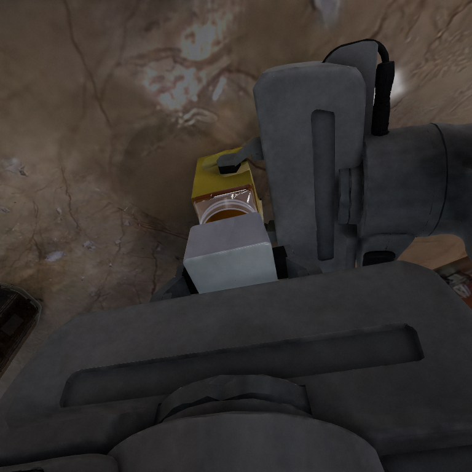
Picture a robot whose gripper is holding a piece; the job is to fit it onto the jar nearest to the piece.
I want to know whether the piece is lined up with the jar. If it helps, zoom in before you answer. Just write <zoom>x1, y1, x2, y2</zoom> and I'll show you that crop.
<zoom>170, 180, 290, 300</zoom>
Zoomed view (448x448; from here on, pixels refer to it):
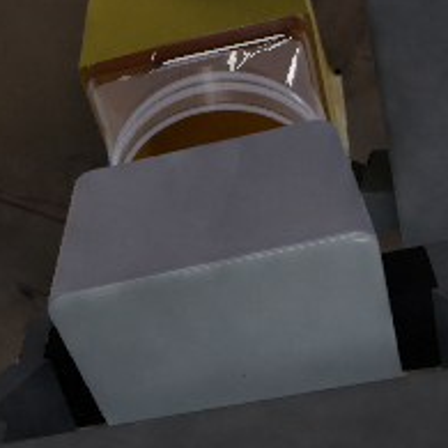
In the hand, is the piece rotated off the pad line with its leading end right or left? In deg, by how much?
Left, 1 deg
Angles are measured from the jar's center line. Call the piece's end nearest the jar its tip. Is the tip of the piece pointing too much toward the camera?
Yes
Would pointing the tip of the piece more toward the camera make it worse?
Yes
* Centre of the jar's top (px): (225, 202)
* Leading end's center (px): (231, 242)
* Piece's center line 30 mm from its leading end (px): (242, 354)
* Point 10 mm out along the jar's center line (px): (227, 229)
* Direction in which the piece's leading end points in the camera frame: [-0.07, -0.64, 0.76]
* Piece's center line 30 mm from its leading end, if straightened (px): (241, 344)
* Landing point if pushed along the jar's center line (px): (227, 200)
